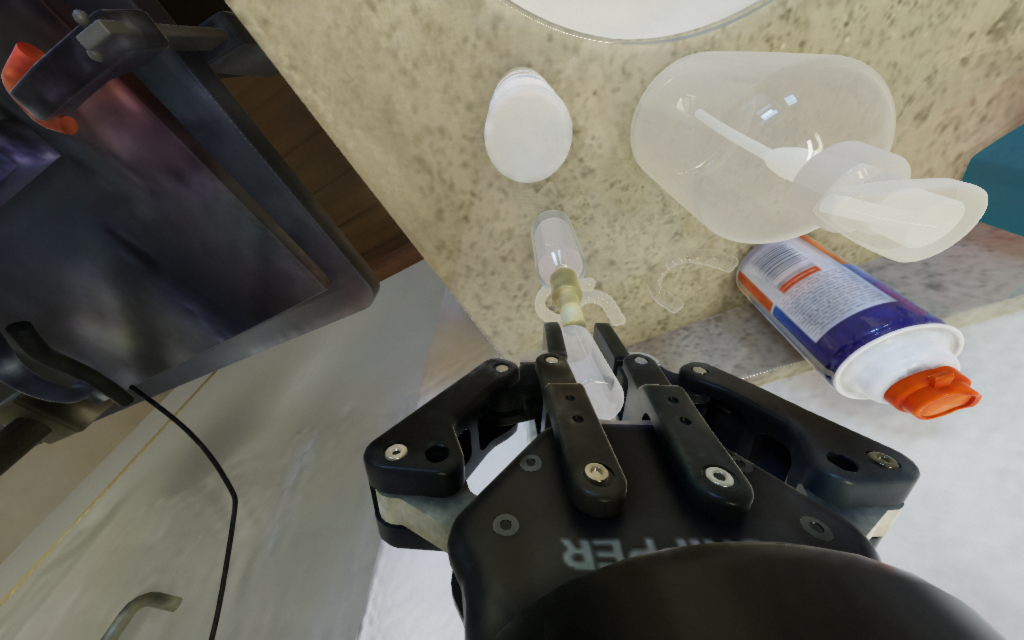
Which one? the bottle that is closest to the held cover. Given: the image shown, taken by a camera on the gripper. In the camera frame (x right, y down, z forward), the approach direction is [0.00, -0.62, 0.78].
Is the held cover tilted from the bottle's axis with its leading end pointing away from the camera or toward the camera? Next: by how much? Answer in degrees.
away, 20°

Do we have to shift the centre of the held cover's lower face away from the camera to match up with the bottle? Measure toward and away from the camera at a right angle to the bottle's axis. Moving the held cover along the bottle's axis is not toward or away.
no

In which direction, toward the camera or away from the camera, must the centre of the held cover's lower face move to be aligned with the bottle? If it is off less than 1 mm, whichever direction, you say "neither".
toward

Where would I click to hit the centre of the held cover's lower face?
(572, 344)

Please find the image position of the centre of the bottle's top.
(574, 328)

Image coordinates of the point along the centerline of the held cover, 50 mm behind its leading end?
(594, 394)

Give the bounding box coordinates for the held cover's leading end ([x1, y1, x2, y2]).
[551, 325, 592, 362]

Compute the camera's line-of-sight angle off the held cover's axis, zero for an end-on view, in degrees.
24°

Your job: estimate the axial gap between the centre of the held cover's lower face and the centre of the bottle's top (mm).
9 mm

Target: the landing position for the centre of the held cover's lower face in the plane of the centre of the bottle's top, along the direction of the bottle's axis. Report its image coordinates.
(569, 332)

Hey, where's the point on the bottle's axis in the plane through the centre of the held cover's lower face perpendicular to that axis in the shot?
(577, 340)
